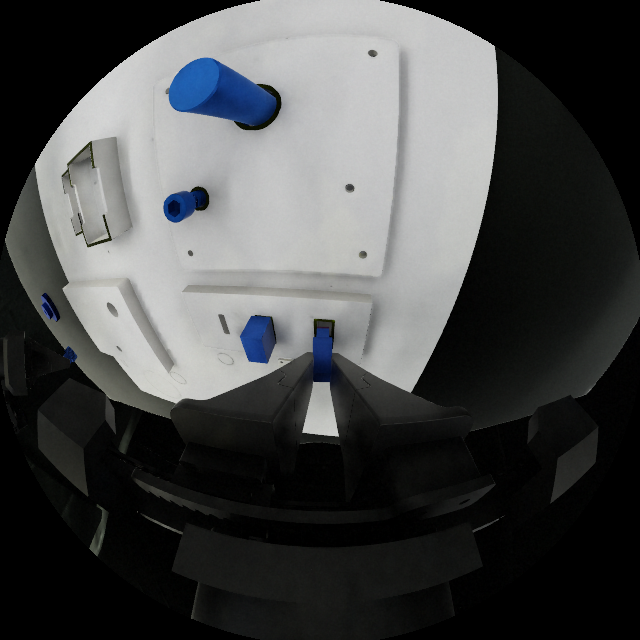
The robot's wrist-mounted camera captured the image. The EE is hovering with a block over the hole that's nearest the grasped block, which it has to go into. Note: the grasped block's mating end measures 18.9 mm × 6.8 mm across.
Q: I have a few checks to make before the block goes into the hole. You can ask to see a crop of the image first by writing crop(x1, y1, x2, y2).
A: crop(270, 310, 370, 410)
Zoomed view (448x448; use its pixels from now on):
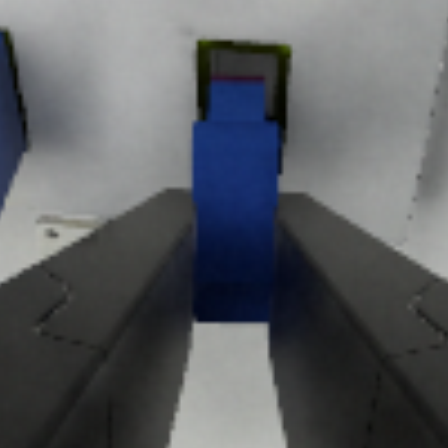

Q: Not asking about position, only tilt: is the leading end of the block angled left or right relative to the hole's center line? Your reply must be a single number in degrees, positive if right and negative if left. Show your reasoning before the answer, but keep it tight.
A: Leading end at (236, 123)
20 mm back along its center line: (232, 255)
If it were straight, that would be at (217, 245)
The difference has a component of 16.9 px right
At about 8.68 px/mm, that's 16.9 / 8.68 = 1.9 mm
Its tail end leans asin(1.9 / 20) = 5° that way, so its leading end points left
So: -5

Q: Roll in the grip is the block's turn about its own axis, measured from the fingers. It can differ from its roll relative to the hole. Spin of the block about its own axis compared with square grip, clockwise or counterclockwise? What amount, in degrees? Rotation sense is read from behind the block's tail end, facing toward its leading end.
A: counterclockwise, 1 degree

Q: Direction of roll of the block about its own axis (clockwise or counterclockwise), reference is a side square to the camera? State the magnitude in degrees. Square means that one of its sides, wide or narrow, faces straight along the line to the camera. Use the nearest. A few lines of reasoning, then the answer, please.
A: Across its leading end, its midline runs from (210, 122) to (262, 124)
Square to the camera, that would run from (210, 122) to (262, 124)
So it's rolled about 0°
So: 0 degrees

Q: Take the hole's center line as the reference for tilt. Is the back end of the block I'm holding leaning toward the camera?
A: No.

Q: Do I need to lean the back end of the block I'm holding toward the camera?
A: Yes.
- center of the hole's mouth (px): (241, 112)
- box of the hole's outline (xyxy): [208, 49, 277, 168]
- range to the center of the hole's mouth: 13.1 cm
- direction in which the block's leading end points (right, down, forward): [0.03, -0.71, 0.70]
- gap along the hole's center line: 2.3 mm
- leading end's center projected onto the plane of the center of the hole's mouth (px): (238, 111)
